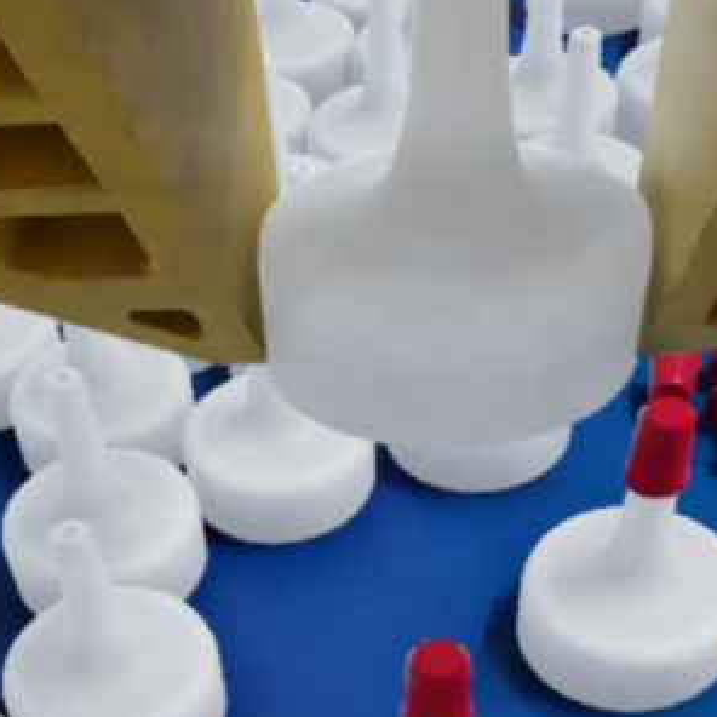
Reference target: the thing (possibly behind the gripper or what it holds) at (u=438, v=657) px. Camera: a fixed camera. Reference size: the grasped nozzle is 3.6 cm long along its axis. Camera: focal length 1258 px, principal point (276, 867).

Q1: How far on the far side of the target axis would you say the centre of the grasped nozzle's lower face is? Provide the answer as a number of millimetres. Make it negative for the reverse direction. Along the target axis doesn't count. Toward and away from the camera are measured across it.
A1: +1.5
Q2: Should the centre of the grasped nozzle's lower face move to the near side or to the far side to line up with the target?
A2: near side
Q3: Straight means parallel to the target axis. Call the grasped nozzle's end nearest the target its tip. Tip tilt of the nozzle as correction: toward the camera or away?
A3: As correction, the tip should be tilted 8° away from the camera.
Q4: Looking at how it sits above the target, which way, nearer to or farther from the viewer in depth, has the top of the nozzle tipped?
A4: Away from the viewer
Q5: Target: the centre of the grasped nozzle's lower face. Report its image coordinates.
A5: (448, 348)
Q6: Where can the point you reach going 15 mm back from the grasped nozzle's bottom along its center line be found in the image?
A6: (455, 163)
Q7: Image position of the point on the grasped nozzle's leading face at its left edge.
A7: (264, 350)
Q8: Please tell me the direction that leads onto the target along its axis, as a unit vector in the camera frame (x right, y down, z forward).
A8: [0.09, 0.54, 0.84]
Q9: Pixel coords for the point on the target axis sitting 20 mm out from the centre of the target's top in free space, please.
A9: (442, 519)
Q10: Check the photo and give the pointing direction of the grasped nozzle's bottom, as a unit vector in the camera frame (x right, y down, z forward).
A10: [0.07, 0.65, 0.76]
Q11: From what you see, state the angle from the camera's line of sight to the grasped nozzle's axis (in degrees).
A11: 63 deg
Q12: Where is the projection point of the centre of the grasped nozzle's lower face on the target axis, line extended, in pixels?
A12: (447, 359)
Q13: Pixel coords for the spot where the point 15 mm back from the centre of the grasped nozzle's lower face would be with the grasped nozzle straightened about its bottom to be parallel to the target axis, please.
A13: (453, 176)
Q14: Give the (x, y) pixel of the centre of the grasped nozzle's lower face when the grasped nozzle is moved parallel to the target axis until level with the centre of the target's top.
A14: (438, 647)
